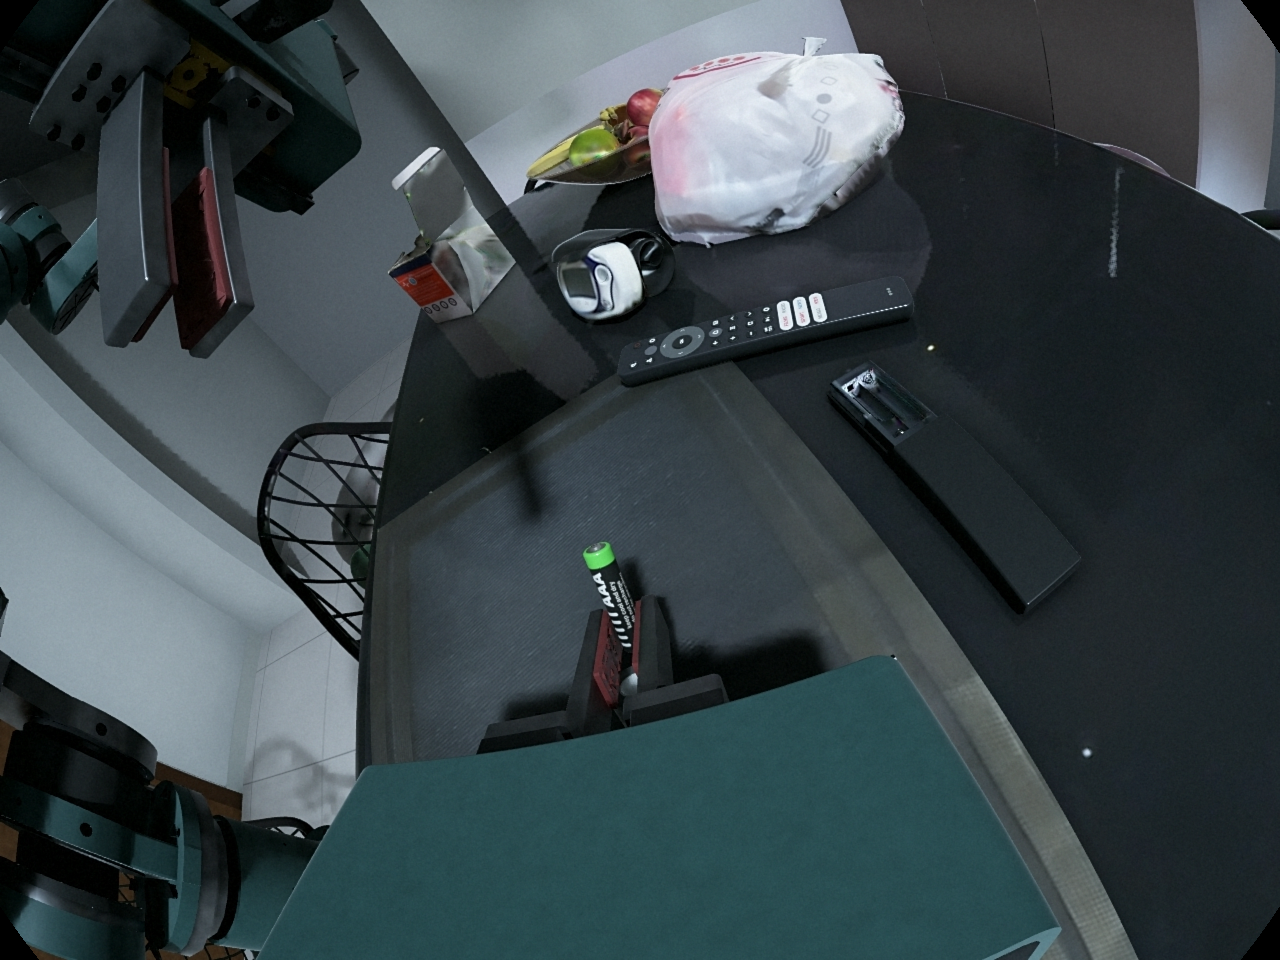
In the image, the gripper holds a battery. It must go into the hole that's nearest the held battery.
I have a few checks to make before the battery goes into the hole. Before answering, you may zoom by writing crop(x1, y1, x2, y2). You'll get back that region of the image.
crop(540, 550, 730, 740)
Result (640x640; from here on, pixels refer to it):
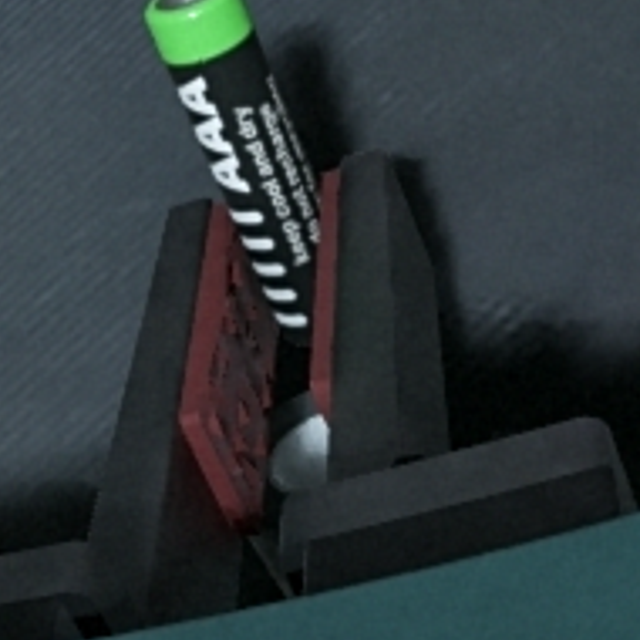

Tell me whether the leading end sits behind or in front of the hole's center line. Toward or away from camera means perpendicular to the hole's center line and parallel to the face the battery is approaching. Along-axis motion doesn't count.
Behind

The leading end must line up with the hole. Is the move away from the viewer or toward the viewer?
Toward

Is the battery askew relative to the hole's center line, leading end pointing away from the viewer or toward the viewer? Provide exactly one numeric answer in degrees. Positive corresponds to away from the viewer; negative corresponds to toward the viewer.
-3

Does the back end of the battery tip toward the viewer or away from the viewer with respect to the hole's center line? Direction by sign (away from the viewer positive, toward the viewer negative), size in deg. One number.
3

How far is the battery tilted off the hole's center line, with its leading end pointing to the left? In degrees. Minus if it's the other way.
5
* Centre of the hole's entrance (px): [321, 451]
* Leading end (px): [325, 322]
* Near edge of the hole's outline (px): [336, 480]
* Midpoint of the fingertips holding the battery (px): [301, 241]
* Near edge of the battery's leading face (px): [338, 341]
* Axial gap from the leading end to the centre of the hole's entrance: 14.3 mm
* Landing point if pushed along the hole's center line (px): [374, 409]
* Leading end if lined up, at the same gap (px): [270, 365]
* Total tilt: 6°
